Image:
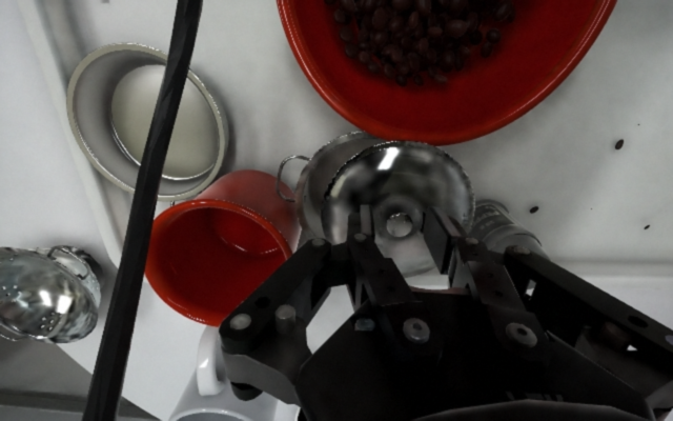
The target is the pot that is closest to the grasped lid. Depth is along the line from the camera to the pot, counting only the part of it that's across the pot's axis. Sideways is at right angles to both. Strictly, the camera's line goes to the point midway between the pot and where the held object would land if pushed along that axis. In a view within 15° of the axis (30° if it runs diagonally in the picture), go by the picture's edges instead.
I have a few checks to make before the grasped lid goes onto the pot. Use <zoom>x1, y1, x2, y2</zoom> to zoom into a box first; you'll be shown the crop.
<zoom>280, 80, 610, 410</zoom>
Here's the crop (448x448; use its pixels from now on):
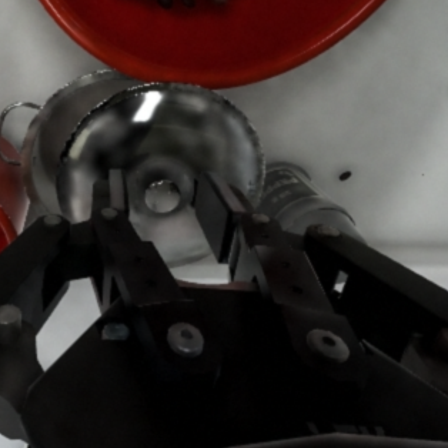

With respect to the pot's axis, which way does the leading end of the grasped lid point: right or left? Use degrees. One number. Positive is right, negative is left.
+2

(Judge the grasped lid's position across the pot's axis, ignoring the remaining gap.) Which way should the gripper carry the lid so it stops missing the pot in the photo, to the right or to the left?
It should carry it to the left.

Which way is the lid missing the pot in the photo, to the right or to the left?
It's missing it to the right.

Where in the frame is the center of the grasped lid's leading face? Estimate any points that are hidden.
[158, 185]

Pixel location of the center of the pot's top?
[118, 168]

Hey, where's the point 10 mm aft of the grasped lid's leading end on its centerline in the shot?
[162, 195]

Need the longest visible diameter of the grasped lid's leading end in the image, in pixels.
210 px

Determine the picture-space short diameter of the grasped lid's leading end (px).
184 px

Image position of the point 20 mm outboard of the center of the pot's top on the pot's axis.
[122, 185]

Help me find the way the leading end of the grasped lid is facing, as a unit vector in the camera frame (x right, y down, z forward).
[0.03, -0.41, 0.91]

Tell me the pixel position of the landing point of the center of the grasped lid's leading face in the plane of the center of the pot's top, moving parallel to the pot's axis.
[150, 167]

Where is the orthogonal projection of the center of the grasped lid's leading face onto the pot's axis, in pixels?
[122, 187]

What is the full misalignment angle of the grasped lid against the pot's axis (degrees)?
2°
